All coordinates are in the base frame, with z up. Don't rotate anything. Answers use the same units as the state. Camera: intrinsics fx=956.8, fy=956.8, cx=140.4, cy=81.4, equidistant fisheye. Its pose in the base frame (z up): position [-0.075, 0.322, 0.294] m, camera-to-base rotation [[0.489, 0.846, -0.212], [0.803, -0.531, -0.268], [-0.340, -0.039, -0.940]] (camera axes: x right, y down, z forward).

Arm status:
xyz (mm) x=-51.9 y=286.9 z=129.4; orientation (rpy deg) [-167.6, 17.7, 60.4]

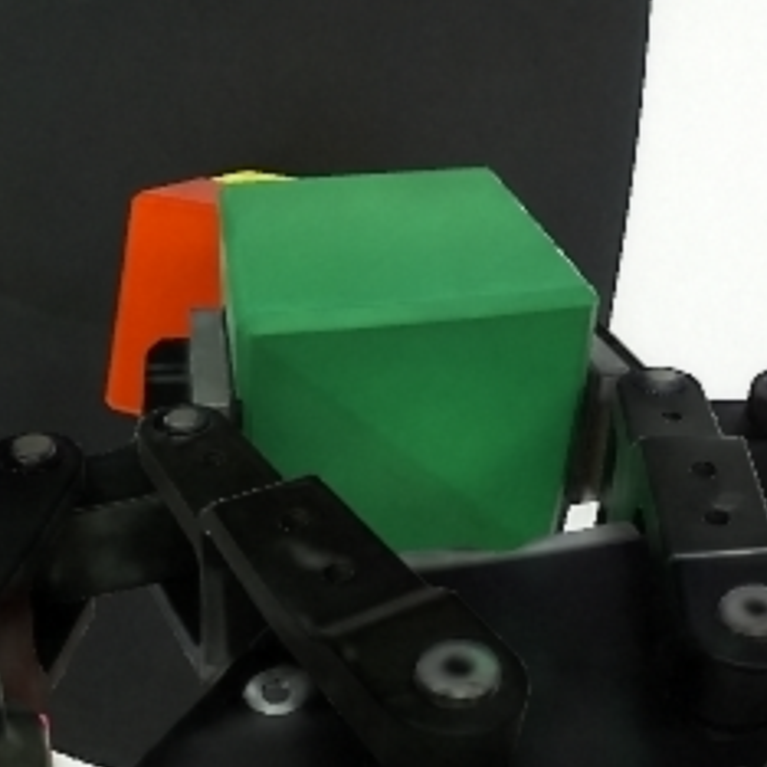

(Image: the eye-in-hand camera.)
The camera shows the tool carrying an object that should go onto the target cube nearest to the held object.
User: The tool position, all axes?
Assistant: x=-51.9 y=286.9 z=129.4

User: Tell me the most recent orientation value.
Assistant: [-167.6, 17.7, 60.4]

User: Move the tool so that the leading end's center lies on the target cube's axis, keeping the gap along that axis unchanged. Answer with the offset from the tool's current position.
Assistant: x=-6.1 y=-30.5 z=0.0

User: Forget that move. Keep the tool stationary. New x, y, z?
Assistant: x=-51.9 y=286.9 z=129.4
